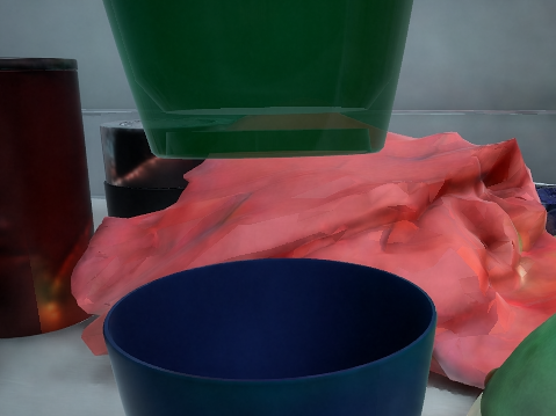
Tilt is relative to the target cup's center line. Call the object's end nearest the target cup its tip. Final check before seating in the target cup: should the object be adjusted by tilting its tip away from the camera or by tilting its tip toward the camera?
It should be adjusted by tilting its tip 5° away from the camera.
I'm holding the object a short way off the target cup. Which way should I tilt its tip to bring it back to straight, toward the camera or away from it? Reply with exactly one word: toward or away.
away
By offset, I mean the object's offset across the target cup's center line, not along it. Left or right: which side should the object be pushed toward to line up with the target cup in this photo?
left
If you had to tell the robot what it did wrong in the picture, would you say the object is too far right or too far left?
I'd say it's too far right.
